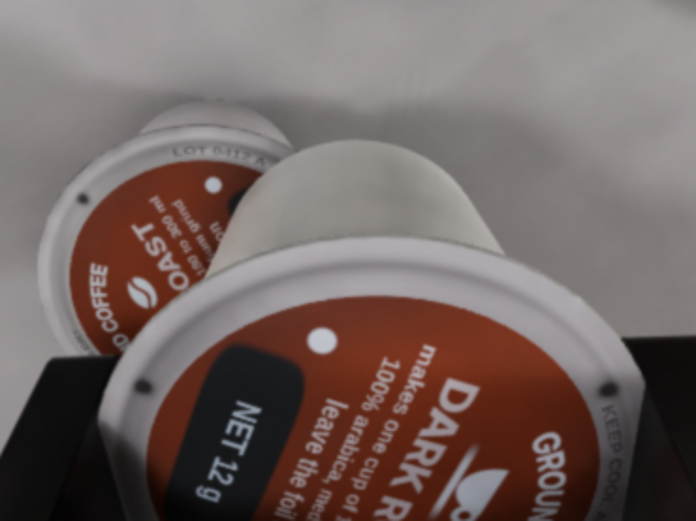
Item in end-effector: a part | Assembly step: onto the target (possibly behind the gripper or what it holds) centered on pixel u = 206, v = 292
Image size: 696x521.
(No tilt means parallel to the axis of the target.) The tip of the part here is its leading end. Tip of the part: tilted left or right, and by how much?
Right by 6.6°

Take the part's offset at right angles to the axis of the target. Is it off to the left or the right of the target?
right

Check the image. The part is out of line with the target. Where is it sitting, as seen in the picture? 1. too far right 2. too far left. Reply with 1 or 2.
1

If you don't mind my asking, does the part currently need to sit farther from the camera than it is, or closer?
farther

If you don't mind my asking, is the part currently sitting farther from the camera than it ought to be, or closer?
closer

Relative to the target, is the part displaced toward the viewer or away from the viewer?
Toward the viewer
